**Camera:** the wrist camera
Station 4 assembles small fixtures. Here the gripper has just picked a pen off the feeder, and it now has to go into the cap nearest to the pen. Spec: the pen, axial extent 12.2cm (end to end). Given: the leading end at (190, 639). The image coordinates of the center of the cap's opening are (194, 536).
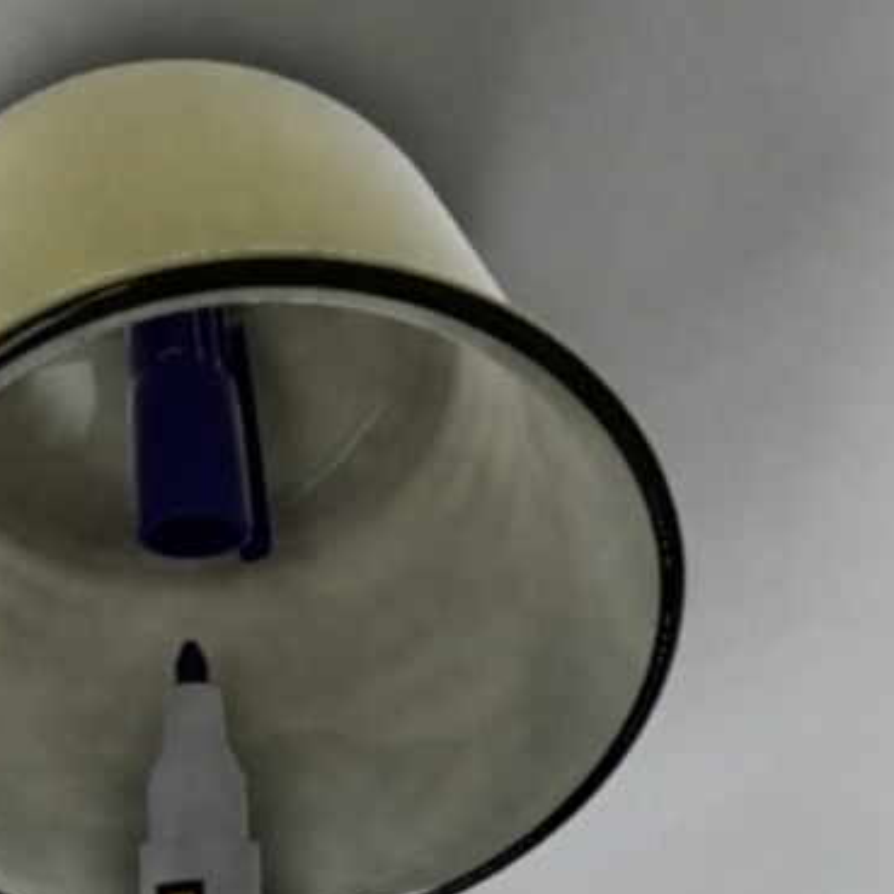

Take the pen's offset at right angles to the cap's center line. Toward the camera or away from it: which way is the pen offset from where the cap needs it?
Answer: Away

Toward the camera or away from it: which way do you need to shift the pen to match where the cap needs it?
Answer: Toward

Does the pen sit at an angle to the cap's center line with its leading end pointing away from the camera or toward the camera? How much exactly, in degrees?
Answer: 1° away
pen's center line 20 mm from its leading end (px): (196, 783)
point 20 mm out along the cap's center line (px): (203, 675)

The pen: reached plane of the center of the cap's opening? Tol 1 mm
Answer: no
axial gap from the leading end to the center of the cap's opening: 14.1 mm
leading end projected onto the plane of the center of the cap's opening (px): (184, 544)
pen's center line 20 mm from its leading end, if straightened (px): (197, 784)
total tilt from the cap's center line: 1°
